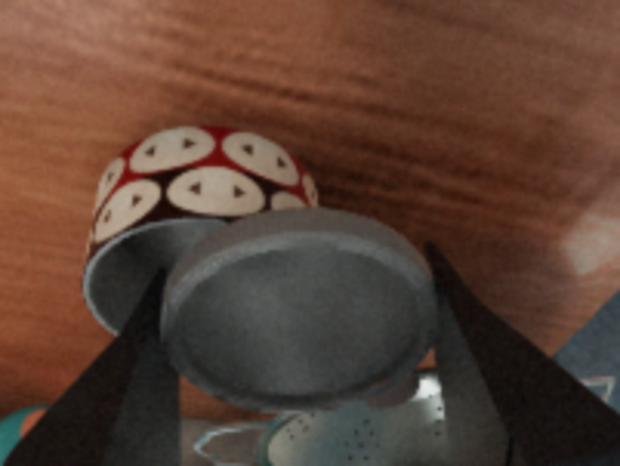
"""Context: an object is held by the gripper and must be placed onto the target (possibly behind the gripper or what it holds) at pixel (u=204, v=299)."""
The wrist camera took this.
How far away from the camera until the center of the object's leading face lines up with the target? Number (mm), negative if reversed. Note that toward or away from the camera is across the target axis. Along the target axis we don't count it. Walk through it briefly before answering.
Leading end at (299, 310), target at (204, 299)
Gap along the axis ≈ 5.9 mm
Pushed straight on, it lands at (297, 290)
Its miss has a component of 6.7 px closer to the camera
Scale that way ≈ 2.29 px/mm
Offset = 6.7 / 2.29 = 2.9 mm
Answer: 2.9
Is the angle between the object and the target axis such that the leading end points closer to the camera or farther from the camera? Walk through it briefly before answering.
If it were straight, the object would be seen about 56° from end-on
It's seen about 49° from end-on
Its back end leans 56 - 49 = 7° closer to the camera, so its leading end points farther from the camera
Answer: Farther
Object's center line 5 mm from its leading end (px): (300, 325)
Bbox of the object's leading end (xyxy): [163, 205, 433, 388]
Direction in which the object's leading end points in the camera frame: [-0.05, -0.63, 0.78]
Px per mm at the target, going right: 3.9
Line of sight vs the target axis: 55°
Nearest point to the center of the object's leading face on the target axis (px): (203, 319)
